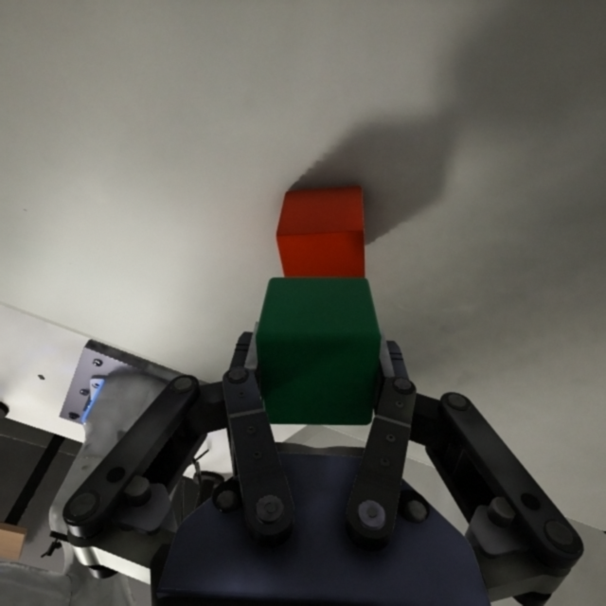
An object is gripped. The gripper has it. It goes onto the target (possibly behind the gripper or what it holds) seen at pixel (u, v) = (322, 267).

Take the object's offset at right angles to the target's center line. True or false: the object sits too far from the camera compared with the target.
True
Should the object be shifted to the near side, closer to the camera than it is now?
Yes
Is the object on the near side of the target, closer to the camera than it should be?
No
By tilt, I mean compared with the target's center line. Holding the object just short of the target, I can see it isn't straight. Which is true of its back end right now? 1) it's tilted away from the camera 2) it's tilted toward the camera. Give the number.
2
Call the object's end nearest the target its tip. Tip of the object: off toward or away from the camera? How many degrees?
Away, 14°
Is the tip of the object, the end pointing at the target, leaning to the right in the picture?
No
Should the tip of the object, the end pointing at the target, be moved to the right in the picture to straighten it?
Yes
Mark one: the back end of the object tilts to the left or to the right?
right
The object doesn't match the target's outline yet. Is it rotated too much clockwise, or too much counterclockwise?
It's rotated too much clockwise.
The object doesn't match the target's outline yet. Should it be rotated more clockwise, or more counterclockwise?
It should be rotated more counterclockwise.
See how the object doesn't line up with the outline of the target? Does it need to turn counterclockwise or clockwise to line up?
counterclockwise
